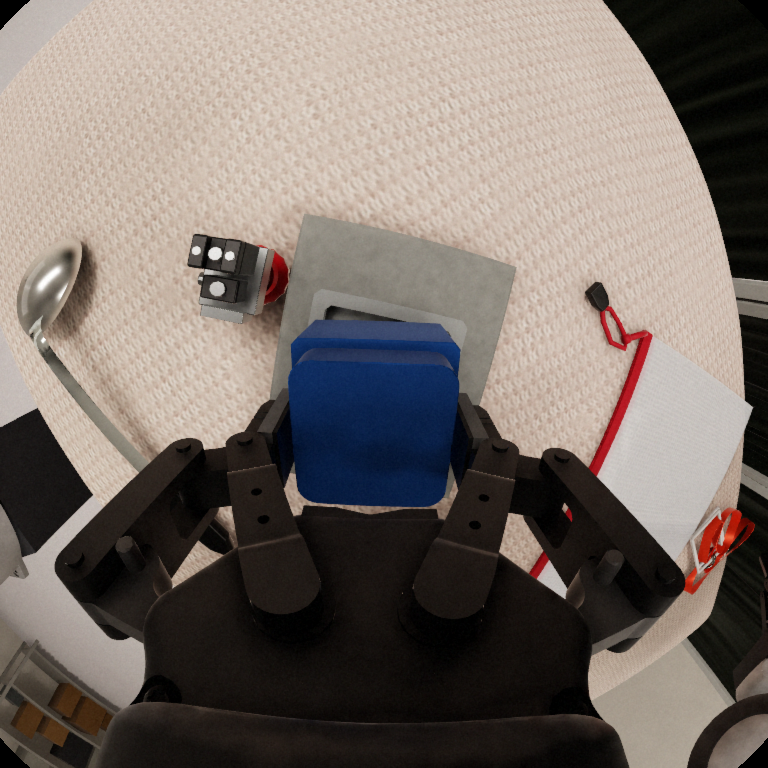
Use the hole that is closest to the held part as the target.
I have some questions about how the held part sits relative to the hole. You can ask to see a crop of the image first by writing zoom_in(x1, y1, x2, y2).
zoom_in(230, 210, 540, 520)
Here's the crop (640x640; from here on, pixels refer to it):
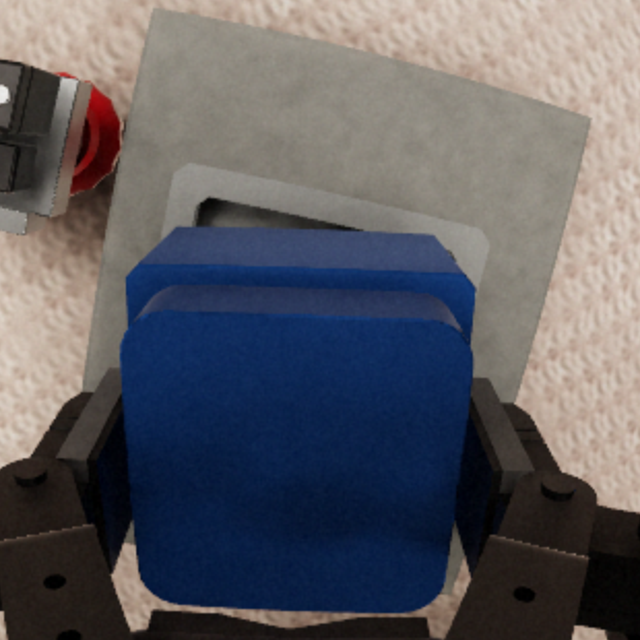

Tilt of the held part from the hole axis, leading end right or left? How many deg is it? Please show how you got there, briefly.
Leading end at (301, 363)
50 mm back along its center line: (293, 472)
If it were straight, that would be at (315, 450)
The difference has a component of 26.1 px left
At about 6.24 px/mm, that's 26.1 / 6.24 = 4.2 mm
Its tail end leans asin(4.2 / 50) = 5° that way, so its leading end points right
Answer: Right, 5°

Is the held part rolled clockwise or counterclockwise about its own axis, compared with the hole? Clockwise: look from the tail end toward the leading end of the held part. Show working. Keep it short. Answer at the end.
Across its leading end, its midline runs from (170, 359) to (432, 368)
Matched to the hole, that would run from (172, 335) to (427, 391)
So it's rolled about 11° counterclockwise
Answer: Counterclockwise

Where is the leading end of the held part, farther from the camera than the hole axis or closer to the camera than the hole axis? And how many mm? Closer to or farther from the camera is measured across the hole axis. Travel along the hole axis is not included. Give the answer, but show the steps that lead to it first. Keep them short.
Leading end at (301, 363), hole at (301, 356)
Gap along the axis ≈ 7.3 mm
Pushed straight in, it lands at (299, 354)
Its miss has a component of 1.5 px closer to the camera
Scale that way ≈ 4.14 px/mm
Offset = 1.5 / 4.14 = 0.4 mm
Answer: Closer, 0.4 mm

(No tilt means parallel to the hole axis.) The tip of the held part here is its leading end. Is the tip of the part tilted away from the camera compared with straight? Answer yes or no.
no

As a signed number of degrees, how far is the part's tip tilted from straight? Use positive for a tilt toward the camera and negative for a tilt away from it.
+4°

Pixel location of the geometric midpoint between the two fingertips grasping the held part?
(296, 422)

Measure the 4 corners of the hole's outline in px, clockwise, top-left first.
(198, 194), (460, 253), (393, 498), (150, 454)

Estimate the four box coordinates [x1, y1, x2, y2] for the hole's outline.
[150, 194, 460, 498]

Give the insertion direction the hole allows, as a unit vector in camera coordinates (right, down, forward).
[-0.07, -0.27, 0.96]

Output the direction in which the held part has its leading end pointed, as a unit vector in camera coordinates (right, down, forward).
[0.00, -0.35, 0.94]

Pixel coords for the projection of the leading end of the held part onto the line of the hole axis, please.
(303, 364)
